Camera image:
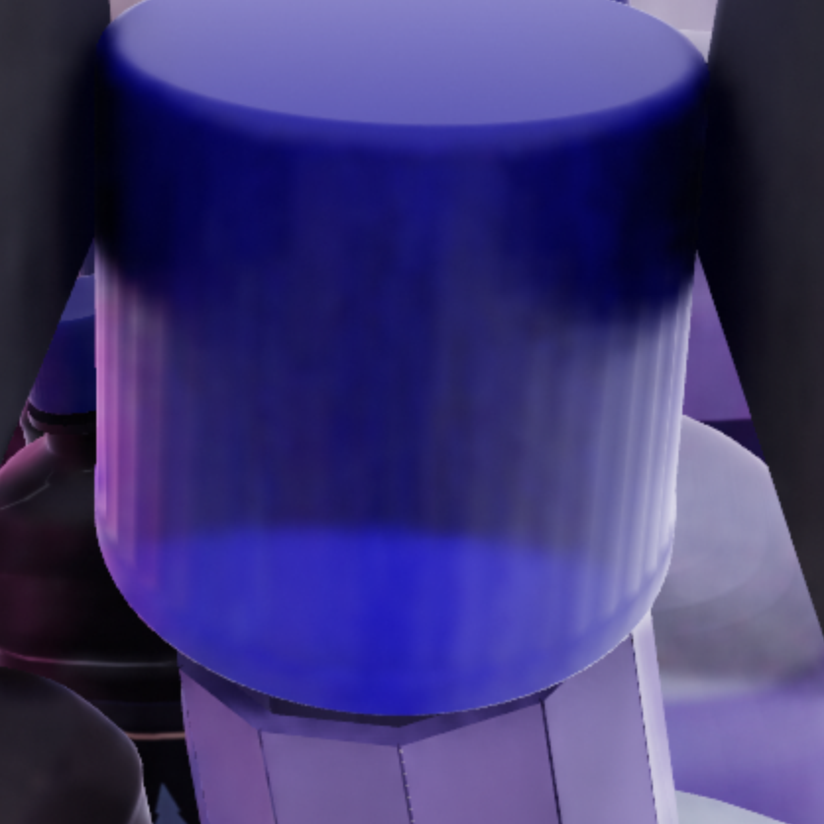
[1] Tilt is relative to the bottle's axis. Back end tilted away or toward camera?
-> toward
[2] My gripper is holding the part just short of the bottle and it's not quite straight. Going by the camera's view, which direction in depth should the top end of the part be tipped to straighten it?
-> Away from the camera
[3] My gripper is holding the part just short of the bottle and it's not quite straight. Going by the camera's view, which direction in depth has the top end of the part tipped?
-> Toward the camera
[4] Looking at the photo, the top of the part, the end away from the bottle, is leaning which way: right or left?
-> right
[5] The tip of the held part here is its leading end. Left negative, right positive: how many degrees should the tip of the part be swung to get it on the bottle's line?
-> 10°
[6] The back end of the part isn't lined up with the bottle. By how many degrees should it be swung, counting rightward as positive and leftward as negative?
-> -10°
